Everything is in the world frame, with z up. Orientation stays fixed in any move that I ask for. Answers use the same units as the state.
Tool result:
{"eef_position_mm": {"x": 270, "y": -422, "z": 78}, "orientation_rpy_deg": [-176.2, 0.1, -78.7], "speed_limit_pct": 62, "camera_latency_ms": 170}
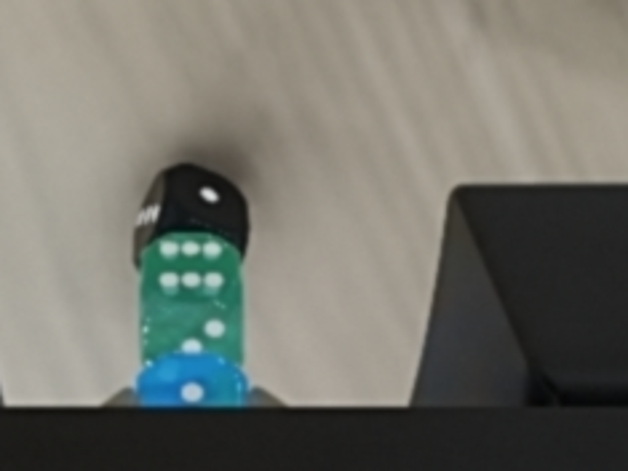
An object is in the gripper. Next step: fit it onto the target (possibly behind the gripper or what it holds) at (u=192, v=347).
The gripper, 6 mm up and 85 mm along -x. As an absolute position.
{"x": 185, "y": -422, "z": 84}
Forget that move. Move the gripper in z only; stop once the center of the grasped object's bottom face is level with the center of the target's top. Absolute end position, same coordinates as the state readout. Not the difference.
{"x": 270, "y": -422, "z": 73}
